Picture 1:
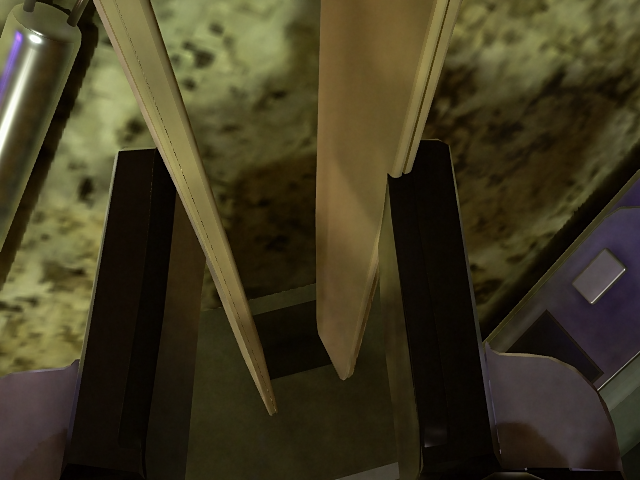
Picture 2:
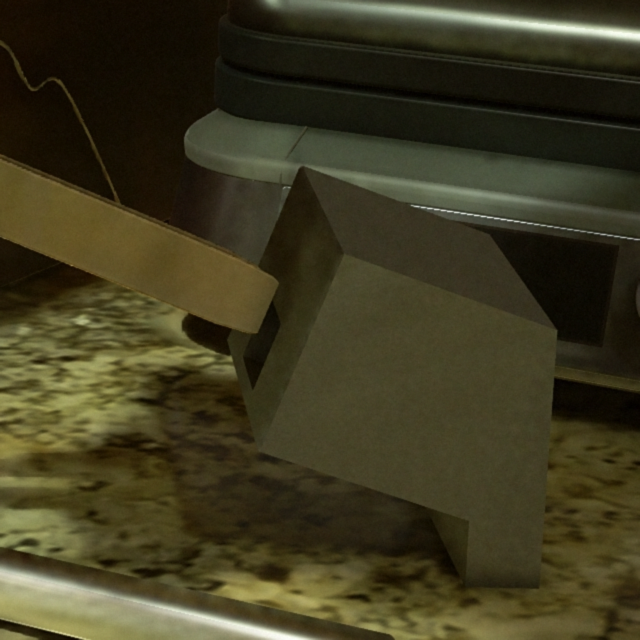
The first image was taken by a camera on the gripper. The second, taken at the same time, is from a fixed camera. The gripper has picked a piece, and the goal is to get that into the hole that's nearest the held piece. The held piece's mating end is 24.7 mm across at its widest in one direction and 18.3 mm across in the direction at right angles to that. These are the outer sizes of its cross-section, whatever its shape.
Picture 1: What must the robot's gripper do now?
Swing the piece's rear end 3.7 degrees toward the top of the picture, pivoting on its leading end. Turn it 11.0 degrees clockwise, as seen from its rear end. Shift the piece 1.3 mm left and 11.0 mm toward the top of the picture. Then push it straight in.
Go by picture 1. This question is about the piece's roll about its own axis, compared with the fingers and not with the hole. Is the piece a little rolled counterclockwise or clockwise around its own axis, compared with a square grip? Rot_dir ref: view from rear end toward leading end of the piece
Counterclockwise
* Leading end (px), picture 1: (298, 371)
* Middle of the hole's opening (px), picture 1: (294, 338)
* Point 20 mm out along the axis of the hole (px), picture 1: (293, 317)
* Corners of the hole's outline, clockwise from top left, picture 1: (242, 318), (329, 296), (347, 359), (258, 383)
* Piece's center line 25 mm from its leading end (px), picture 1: (296, 353)
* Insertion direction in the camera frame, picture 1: [-0.02, 0.40, 0.92]
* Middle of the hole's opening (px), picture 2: (261, 340)
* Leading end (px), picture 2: (258, 300)
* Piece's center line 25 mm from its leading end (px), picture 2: (174, 266)
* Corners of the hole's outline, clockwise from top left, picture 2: (269, 292), (281, 324), (252, 391), (242, 356)
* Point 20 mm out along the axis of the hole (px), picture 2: (193, 317)
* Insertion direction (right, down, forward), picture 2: [0.91, 0.32, 0.25]
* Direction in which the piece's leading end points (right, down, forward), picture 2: [0.89, 0.37, 0.28]
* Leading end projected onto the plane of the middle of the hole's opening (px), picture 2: (277, 307)
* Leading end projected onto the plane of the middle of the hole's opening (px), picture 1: (298, 375)
